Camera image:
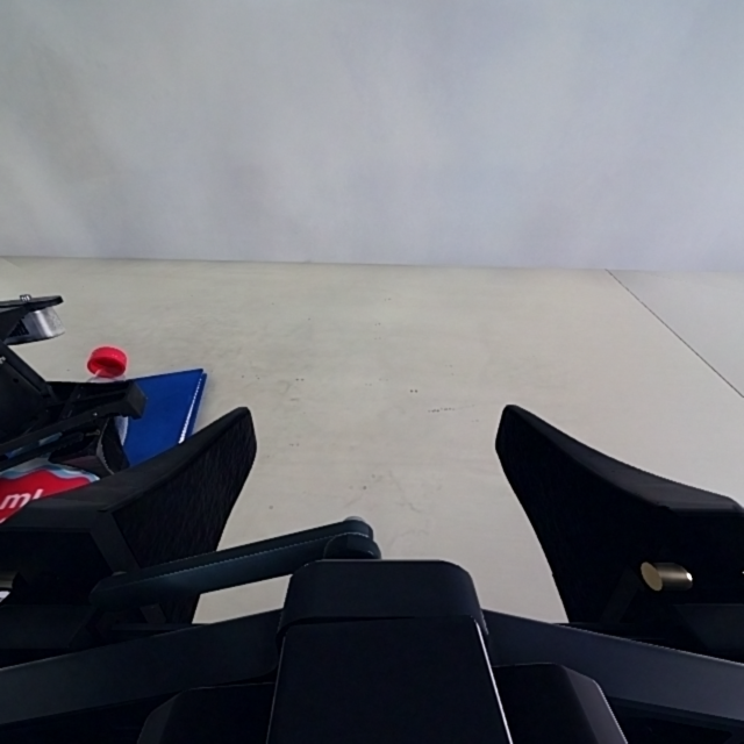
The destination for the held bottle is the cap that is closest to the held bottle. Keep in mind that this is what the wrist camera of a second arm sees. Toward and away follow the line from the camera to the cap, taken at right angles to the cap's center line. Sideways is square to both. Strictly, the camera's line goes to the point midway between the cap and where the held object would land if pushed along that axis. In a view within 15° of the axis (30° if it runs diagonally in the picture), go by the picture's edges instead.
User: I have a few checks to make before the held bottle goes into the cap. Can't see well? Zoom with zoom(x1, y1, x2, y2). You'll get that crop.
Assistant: zoom(50, 300, 170, 420)
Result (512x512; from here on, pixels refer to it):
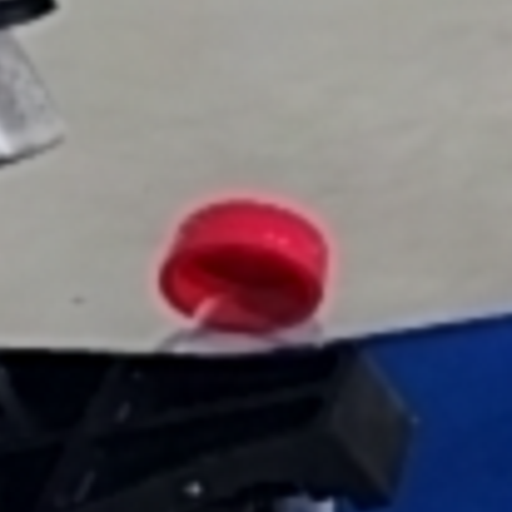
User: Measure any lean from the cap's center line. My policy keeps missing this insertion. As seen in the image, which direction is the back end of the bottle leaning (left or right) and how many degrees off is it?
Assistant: Left, 7 degrees
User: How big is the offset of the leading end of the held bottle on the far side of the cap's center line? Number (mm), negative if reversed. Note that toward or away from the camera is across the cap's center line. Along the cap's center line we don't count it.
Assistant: 0.3
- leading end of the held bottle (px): (260, 330)
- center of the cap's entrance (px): (242, 289)
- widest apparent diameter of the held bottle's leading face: 131 px
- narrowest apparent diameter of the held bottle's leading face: 75 px
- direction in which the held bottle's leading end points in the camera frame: [-0.28, -0.63, 0.73]
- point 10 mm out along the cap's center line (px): (234, 317)
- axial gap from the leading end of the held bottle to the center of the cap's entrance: 12.9 mm
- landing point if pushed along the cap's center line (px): (270, 294)
